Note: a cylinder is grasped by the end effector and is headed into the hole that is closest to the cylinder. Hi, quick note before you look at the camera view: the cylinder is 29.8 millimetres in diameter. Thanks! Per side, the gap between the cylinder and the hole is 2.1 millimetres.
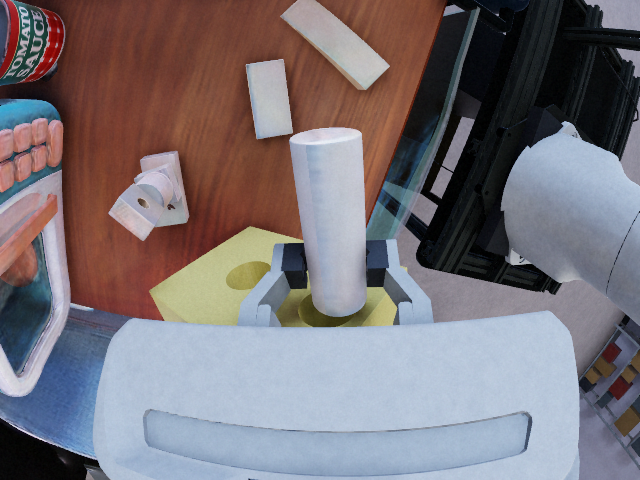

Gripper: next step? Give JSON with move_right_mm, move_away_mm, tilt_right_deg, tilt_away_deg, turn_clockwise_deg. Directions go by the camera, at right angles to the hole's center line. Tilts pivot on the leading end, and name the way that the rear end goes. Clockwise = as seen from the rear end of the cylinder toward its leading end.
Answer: {"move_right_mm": -7.1, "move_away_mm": 1.0, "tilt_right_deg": -2, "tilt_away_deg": 2, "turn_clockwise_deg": 0}
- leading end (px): (339, 297)
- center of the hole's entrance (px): (327, 306)
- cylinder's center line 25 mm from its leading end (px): (336, 261)
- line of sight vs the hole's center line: 48°
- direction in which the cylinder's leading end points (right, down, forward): [0.10, 0.85, 0.52]
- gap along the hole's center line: 6 mm
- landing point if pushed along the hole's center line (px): (340, 306)
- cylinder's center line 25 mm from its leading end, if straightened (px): (334, 260)
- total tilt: 3°
